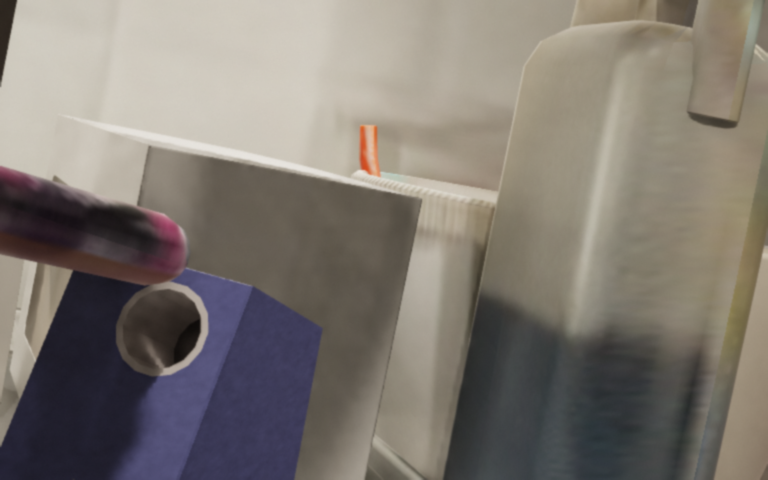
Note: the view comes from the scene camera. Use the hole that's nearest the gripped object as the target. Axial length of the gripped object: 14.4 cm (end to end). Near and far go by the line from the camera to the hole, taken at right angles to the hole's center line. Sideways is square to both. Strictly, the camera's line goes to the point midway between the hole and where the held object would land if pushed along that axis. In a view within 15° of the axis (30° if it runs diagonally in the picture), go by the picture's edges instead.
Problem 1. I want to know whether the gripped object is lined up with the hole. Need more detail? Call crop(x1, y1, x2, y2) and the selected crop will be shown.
crop(0, 60, 420, 480)
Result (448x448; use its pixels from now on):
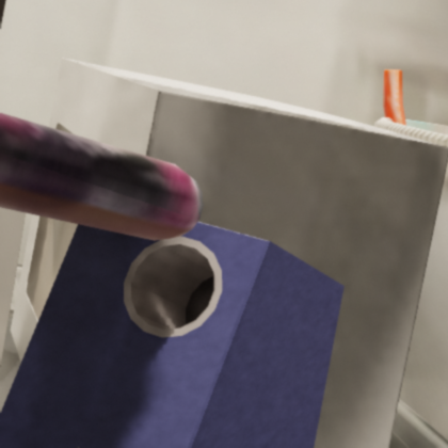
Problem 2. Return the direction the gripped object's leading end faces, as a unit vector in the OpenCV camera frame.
[0.45, 0.16, 0.88]
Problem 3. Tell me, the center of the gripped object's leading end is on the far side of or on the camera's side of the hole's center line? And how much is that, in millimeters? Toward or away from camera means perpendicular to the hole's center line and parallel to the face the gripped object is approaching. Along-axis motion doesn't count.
Camera's side, 0.4 mm
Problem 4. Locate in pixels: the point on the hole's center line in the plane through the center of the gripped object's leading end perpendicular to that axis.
[135, 268]
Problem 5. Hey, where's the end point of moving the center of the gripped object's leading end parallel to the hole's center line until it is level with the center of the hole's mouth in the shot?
[208, 224]
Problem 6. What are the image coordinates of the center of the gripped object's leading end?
[173, 204]
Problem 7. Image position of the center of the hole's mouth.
[172, 286]
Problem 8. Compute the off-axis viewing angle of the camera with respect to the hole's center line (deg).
38°
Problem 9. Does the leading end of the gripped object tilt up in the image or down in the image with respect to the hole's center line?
Up
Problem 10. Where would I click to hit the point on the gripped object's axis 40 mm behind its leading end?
[19, 164]
